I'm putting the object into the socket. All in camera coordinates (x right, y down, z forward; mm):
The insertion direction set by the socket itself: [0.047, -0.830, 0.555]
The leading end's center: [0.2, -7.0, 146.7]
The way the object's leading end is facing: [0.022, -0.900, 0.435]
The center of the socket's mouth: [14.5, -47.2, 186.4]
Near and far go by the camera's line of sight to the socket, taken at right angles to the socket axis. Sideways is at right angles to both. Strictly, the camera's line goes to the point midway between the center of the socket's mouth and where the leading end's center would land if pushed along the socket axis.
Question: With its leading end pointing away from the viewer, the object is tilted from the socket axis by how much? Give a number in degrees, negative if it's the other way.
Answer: -8.0
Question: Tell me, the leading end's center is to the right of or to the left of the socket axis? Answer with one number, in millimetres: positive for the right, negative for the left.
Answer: -11
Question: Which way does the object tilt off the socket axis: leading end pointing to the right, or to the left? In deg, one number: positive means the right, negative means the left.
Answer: -1.3
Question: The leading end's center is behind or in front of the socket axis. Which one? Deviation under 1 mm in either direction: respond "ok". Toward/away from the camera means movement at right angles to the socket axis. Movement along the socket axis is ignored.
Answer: in front
